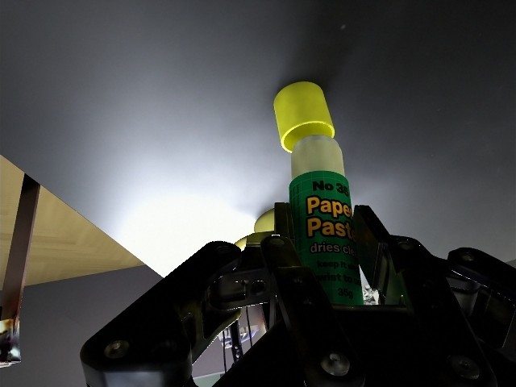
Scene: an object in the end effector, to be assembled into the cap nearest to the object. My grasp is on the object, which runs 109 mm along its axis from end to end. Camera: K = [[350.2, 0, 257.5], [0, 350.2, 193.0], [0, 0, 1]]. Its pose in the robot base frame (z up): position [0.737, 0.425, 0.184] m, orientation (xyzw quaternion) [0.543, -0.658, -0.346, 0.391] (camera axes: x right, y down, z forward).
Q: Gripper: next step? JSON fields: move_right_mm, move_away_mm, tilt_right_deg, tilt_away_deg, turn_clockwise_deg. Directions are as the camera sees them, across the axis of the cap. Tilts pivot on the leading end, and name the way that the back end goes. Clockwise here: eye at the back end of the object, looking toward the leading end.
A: {"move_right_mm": -2.6, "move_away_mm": 2.7, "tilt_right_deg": 8, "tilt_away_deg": 6, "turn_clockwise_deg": 0}

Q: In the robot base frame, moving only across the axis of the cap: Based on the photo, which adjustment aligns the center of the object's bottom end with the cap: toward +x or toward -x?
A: -x

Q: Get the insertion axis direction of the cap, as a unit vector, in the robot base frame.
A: [0.00, 0.00, -1.00]

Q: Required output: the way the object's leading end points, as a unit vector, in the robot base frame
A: [-0.08, -0.16, -0.98]
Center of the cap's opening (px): (307, 138)
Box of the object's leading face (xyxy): [292, 133, 338, 162]
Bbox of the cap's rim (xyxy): [283, 122, 332, 152]
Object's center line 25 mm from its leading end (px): (318, 187)
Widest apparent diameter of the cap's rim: 50 px
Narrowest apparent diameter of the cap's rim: 28 px
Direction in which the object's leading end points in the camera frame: [0.03, -0.86, 0.52]
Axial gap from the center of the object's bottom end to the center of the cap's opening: 9.6 mm
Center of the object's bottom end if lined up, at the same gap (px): (311, 152)
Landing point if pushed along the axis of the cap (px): (311, 134)
